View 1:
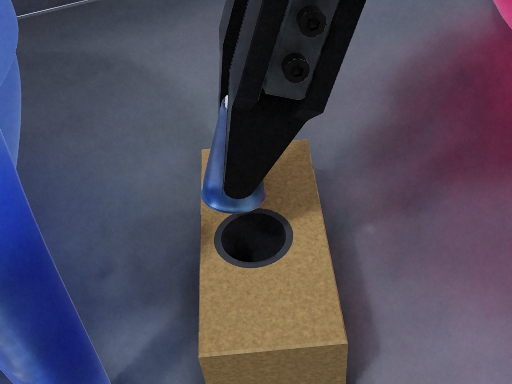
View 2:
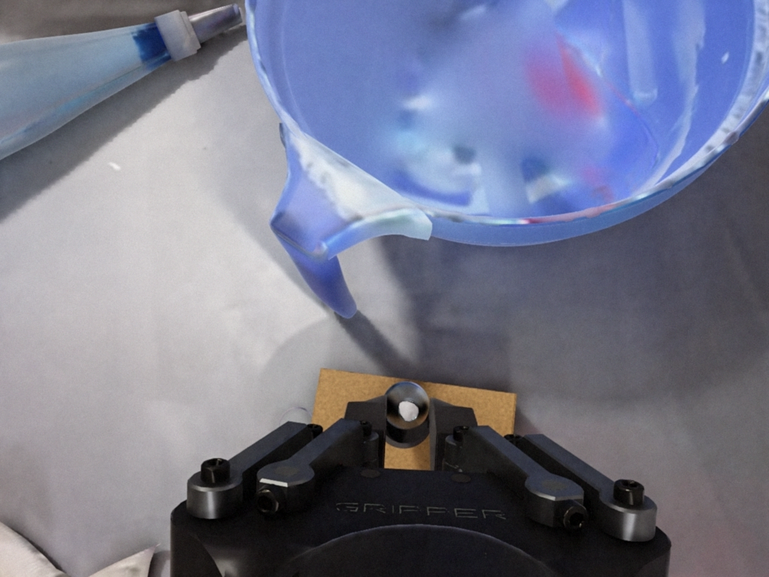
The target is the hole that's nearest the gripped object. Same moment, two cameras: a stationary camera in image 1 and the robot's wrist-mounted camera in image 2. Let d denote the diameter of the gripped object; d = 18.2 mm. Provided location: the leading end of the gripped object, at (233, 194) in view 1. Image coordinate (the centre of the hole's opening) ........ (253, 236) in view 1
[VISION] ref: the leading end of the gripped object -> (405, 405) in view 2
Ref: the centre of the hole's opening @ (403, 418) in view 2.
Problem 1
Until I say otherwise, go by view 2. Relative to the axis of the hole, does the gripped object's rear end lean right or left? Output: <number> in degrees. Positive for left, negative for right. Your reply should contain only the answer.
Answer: -7

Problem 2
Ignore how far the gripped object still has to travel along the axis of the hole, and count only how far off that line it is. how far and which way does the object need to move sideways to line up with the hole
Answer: 2.2 mm left

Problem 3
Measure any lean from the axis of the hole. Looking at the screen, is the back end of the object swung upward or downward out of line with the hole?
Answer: downward

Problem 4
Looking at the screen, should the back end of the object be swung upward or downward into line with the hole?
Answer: upward

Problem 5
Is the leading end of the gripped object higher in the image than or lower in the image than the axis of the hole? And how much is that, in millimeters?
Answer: Higher, 3.9 mm
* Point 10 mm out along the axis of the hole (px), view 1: (250, 213)
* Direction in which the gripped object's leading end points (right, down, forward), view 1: [-0.05, 0.81, 0.58]
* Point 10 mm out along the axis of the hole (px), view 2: (401, 416)
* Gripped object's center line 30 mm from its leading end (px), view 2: (408, 410)
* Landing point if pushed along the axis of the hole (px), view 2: (409, 408)
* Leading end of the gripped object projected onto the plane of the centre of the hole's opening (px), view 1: (239, 234)
